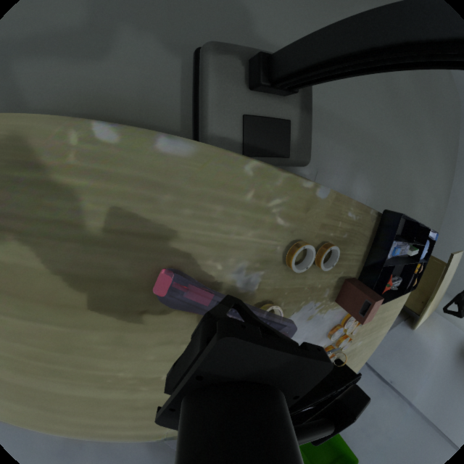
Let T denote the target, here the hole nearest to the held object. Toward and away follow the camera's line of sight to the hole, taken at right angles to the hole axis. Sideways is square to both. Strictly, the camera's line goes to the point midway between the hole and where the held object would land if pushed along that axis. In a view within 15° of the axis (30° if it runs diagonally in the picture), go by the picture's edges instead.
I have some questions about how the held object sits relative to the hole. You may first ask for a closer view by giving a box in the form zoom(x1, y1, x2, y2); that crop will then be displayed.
zoom(180, 234, 410, 464)
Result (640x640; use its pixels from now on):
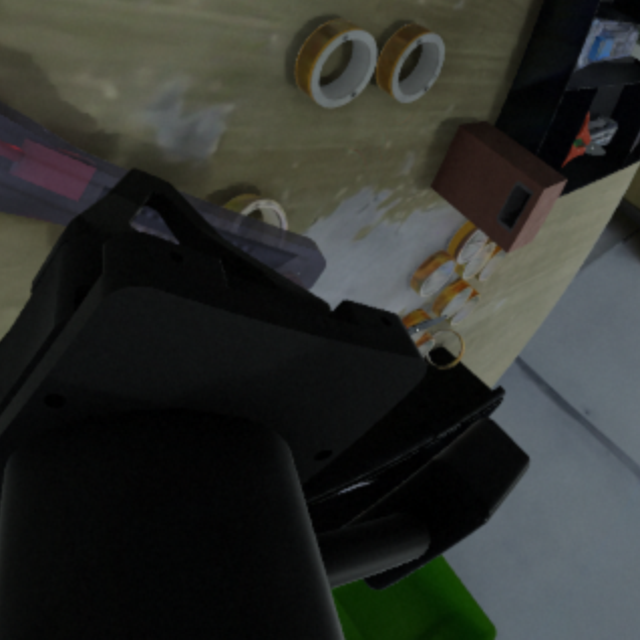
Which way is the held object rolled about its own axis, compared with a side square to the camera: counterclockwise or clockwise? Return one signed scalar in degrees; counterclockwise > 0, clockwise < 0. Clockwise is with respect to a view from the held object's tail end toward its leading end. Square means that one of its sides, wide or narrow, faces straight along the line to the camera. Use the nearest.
-30
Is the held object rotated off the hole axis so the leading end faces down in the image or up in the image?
Down
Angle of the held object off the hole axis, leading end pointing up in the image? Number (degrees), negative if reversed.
-25
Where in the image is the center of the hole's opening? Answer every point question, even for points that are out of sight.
(514, 206)
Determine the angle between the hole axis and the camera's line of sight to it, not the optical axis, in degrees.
32
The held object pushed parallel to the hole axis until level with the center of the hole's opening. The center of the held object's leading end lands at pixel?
(514, 206)
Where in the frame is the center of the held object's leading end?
(313, 271)
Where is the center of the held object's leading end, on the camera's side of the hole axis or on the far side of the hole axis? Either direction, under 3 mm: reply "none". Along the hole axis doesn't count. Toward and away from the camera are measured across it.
none
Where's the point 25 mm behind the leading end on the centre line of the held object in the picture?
(260, 255)
